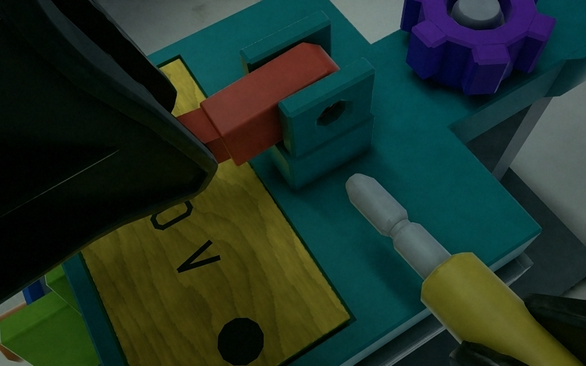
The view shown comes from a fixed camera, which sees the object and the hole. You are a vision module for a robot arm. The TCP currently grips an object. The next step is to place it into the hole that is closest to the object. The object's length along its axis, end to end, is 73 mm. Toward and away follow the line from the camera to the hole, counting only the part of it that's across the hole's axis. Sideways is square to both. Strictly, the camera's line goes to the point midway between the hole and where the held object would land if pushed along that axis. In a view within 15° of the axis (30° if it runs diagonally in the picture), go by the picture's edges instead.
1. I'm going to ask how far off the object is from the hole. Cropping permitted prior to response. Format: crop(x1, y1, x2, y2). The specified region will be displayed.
crop(190, 0, 480, 290)
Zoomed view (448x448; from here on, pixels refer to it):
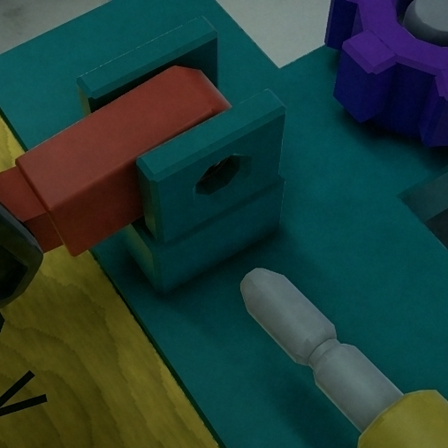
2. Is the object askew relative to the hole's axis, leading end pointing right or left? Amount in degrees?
Left, 7 degrees
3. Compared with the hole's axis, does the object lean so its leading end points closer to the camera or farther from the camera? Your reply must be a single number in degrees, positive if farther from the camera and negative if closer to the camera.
5
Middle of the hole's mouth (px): (222, 180)
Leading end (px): (250, 278)
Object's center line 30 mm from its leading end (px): (373, 404)
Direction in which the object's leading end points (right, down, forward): [-0.56, -0.64, 0.52]
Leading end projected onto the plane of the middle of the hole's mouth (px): (193, 200)
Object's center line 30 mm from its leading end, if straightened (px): (357, 422)
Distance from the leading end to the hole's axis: 6.4 mm
